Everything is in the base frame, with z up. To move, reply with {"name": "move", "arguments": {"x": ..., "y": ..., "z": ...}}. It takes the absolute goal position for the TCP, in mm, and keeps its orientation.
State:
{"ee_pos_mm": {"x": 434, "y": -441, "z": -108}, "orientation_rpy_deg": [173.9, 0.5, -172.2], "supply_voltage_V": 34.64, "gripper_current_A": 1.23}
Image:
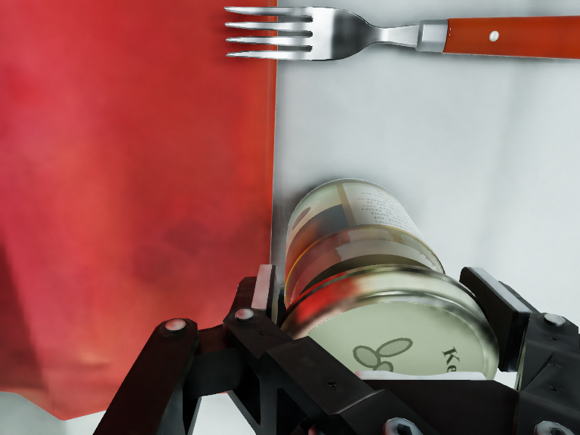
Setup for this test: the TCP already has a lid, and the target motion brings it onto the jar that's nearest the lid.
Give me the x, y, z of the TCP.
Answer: {"x": 434, "y": -441, "z": -108}
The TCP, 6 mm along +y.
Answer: {"name": "move", "arguments": {"x": 434, "y": -435, "z": -108}}
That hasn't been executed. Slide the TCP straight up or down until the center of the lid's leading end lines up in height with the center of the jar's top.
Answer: {"name": "move", "arguments": {"x": 434, "y": -441, "z": -127}}
